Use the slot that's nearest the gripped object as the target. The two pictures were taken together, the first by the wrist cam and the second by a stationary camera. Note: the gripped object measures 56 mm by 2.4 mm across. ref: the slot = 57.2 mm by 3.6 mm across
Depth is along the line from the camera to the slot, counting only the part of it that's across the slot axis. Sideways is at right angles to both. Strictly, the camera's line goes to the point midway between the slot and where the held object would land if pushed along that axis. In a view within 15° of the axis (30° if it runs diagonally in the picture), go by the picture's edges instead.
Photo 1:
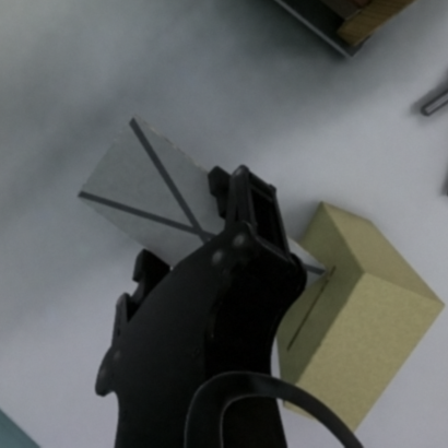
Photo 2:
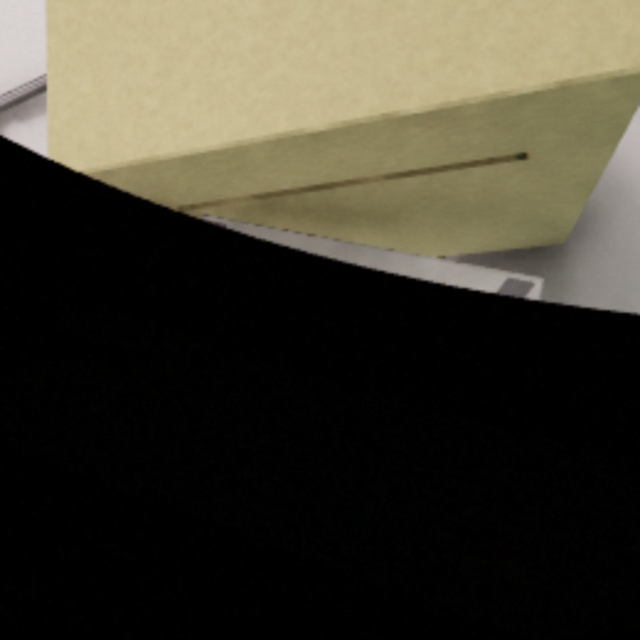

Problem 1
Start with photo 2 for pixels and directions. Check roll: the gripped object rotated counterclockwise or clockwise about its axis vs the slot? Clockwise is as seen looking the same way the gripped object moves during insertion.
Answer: clockwise
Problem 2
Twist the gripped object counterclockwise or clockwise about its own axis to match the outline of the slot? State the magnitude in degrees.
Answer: 5 deg counterclockwise
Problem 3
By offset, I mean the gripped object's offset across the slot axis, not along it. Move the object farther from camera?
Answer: No
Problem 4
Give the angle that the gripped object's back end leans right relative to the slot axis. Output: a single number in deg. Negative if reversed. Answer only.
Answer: -18
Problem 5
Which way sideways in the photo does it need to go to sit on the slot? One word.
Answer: left
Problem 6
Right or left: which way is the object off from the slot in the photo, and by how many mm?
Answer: Right, 2.3 mm
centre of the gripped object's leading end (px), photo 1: (290, 300)
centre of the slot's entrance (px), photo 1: (310, 310)
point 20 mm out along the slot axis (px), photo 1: (275, 295)
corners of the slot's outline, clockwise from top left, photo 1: (334, 264), (336, 268), (287, 352), (286, 347)
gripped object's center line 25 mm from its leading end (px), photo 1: (255, 274)
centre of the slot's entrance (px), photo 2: (338, 184)
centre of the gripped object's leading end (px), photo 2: (358, 244)
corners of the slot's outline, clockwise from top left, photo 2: (175, 206), (532, 151), (530, 158), (181, 211)
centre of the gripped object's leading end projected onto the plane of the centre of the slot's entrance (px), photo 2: (353, 190)
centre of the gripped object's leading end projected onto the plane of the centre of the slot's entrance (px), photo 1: (307, 307)
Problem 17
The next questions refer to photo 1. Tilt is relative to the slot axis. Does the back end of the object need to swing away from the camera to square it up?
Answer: Yes
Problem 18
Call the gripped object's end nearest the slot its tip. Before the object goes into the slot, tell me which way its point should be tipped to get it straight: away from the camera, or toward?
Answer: Toward
